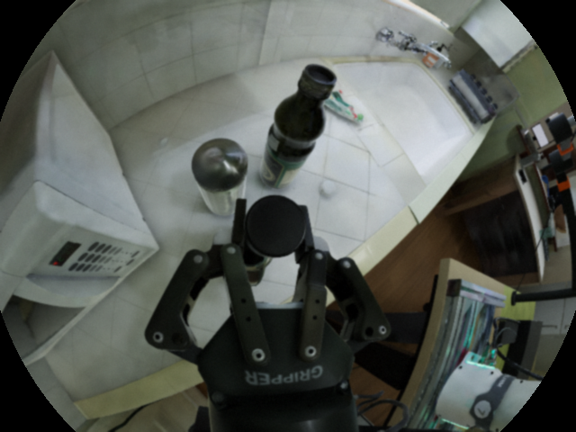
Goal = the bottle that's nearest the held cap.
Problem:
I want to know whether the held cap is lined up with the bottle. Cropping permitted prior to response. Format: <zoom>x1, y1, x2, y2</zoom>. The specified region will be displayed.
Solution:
<zoom>190, 170, 320, 300</zoom>
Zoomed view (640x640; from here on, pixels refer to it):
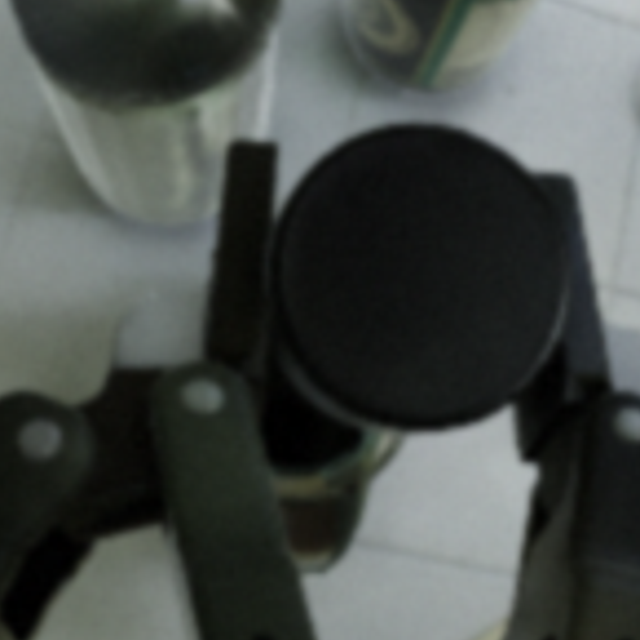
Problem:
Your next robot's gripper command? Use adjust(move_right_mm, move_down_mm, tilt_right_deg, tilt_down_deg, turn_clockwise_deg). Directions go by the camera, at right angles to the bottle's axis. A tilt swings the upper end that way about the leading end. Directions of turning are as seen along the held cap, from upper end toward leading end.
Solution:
adjust(-12.6, 9.4, -2, -4, 0)
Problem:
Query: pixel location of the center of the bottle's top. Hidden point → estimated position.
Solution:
[300, 374]
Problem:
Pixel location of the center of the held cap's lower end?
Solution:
[403, 288]
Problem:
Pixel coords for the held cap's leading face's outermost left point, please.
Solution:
[257, 280]
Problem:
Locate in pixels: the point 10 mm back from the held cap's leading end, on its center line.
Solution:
[417, 279]
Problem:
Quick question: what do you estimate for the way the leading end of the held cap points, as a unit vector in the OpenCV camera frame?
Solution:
[-0.26, 0.18, 0.95]
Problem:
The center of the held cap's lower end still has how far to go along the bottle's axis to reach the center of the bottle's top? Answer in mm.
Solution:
Can't tell exactly when looking along the axis: about 16 to 34 mm. A side view would settle it.
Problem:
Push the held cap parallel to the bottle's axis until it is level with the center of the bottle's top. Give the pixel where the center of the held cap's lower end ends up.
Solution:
[377, 321]
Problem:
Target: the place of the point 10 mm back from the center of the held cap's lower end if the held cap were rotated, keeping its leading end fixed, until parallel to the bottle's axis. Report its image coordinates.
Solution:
[414, 274]
